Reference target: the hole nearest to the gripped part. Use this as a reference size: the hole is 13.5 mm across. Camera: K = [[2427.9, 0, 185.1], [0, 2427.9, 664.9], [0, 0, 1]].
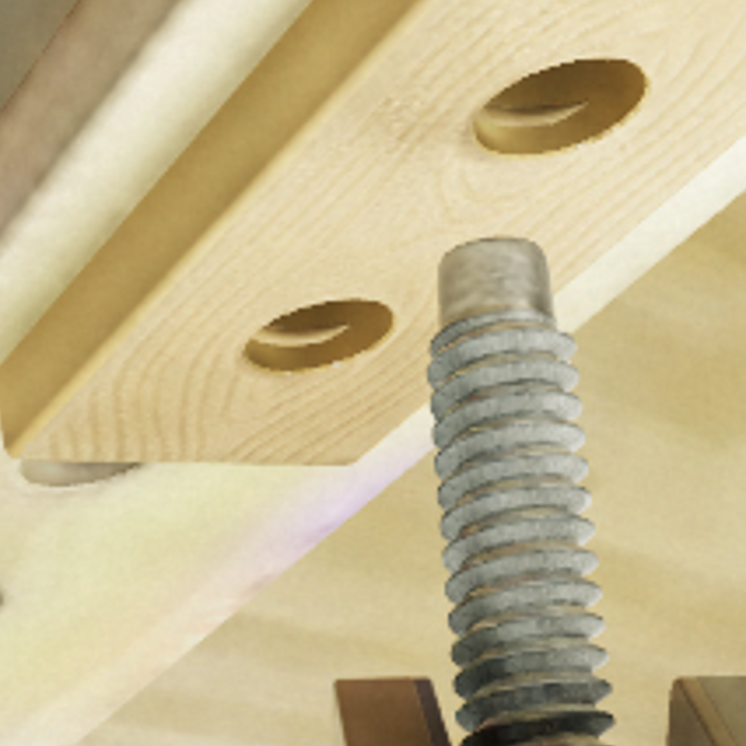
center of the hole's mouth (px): x=561, y=110
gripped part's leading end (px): x=491, y=256
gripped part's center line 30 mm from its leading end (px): x=526, y=631
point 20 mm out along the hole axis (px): x=630, y=342
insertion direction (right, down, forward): [-0.21, -0.93, 0.31]
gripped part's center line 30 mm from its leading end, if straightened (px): x=593, y=618
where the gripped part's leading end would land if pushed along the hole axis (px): x=460, y=148
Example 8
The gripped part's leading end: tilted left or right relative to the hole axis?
right
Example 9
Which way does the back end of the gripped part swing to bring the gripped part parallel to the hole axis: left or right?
right
